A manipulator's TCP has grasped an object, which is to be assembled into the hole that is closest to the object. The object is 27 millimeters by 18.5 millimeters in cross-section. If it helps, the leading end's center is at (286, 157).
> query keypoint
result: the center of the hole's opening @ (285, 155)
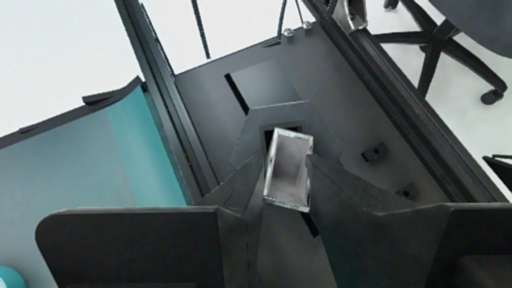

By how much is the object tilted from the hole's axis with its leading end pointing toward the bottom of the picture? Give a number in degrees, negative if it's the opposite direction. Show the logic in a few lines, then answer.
Leading end at (286, 157)
30 mm back along its center line: (293, 174)
If it were straight, that would be at (293, 175)
The difference has a component of 0.5 px toward the top of the picture
At about 2.59 px/mm, that's 0.5 / 2.59 = 0.2 mm
Its rear end leans asin(0.2 / 30) = 0° that way
So: 0
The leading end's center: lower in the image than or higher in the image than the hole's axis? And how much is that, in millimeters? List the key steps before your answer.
Leading end at (286, 157), hole at (285, 155)
Gap along the axis ≈ 5.2 mm
Pushed straight in, it lands at (285, 155)
Its miss has a component of 0.4 px toward the bottom of the picture
Scale that way ≈ 1.91 px/mm
Offset = 0.4 / 1.91 = 0.2 mm
So: 0.2 mm lower
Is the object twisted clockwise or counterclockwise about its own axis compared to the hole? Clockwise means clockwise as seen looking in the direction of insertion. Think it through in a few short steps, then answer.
Across its leading end, its midline runs from (268, 153) to (304, 162)
Matched to the hole, that would run from (267, 160) to (305, 155)
So it's rolled about 22° clockwise
So: clockwise
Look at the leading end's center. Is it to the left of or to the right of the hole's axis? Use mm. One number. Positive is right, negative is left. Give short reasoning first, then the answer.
Leading end at (286, 157), hole at (285, 155)
Gap along the axis ≈ 5.2 mm
Pushed straight in, it lands at (285, 155)
Its miss has a component of 0.0 px left
Scale that way ≈ 1.95 px/mm
Offset = 0.0 / 1.95 = 0.0 mm
So: 0.0
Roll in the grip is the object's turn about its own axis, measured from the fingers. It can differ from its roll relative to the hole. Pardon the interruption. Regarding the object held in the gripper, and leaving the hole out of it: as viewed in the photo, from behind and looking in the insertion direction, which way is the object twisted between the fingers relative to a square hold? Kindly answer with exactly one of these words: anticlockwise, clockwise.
clockwise
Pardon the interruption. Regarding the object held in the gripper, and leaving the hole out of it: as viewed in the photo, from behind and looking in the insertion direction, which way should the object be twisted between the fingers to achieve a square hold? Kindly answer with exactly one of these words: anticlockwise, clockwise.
anticlockwise
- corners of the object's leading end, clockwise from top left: (275, 126), (312, 135), (297, 187), (261, 178)
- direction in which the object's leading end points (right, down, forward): [0.03, -0.15, 0.99]
